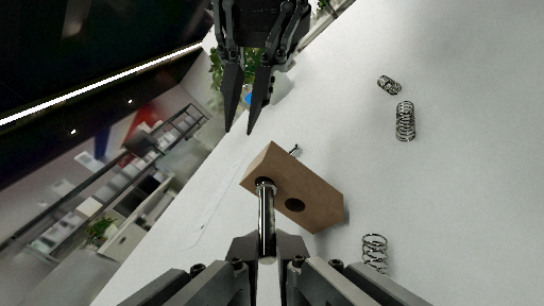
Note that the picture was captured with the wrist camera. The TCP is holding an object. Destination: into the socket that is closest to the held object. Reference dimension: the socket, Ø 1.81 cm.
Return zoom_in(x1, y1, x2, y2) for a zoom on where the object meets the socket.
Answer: zoom_in(190, 150, 310, 270)
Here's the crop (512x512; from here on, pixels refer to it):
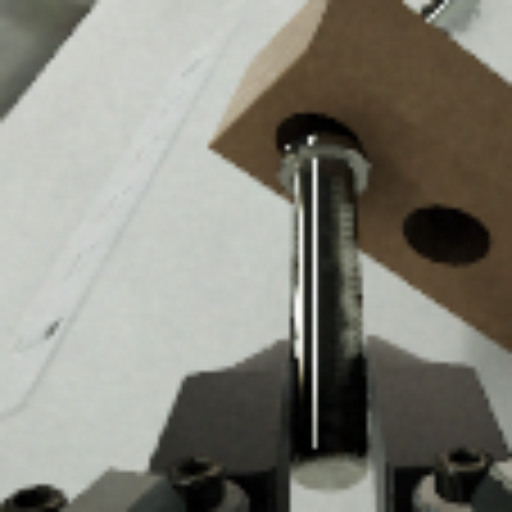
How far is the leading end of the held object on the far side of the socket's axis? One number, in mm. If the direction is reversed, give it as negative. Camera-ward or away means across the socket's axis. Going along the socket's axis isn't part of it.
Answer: -1.1
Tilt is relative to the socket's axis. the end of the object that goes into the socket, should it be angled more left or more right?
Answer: right
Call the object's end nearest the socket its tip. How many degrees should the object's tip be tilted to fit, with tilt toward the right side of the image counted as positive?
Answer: 16°
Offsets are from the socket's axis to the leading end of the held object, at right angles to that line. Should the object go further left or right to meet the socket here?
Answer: left
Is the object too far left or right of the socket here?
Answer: right
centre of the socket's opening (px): [319, 147]
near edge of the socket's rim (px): [330, 116]
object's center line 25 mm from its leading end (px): [326, 273]
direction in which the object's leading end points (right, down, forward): [-0.03, -0.61, 0.79]
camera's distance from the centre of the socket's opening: 17.7 cm
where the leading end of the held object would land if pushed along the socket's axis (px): [330, 147]
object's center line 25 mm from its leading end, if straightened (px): [285, 269]
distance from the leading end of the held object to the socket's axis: 2.3 mm
